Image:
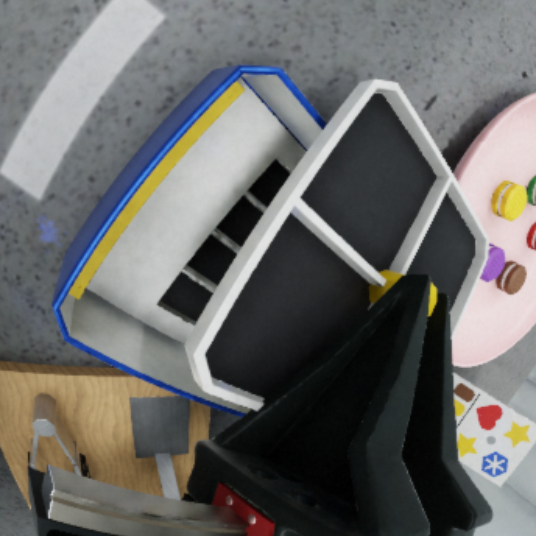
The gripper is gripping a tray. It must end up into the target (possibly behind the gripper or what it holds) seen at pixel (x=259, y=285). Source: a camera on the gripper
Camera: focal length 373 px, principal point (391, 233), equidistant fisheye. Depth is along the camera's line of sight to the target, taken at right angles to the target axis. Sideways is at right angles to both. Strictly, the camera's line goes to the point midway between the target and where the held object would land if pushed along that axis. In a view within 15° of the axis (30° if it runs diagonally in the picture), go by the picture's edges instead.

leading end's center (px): (375, 286)
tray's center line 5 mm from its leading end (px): (385, 289)
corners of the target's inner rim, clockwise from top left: (263, 53), (421, 249), (273, 424), (47, 327)
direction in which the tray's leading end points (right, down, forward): [-0.75, -0.12, 0.65]
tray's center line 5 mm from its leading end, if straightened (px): (383, 292)
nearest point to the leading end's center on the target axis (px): (281, 315)
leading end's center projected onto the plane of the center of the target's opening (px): (345, 263)
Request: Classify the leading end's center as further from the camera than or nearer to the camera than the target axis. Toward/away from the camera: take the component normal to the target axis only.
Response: further
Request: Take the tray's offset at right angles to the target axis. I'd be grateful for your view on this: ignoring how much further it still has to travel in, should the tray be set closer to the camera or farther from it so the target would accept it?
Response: closer
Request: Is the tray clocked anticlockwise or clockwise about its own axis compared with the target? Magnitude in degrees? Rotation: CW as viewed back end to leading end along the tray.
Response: 0°
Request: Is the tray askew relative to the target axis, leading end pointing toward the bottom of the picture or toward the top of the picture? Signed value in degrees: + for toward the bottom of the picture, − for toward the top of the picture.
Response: 15
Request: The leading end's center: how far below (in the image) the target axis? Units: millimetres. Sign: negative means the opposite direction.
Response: -29.9
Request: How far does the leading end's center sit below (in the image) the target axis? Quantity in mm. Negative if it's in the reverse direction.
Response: -29.9
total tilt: 16°
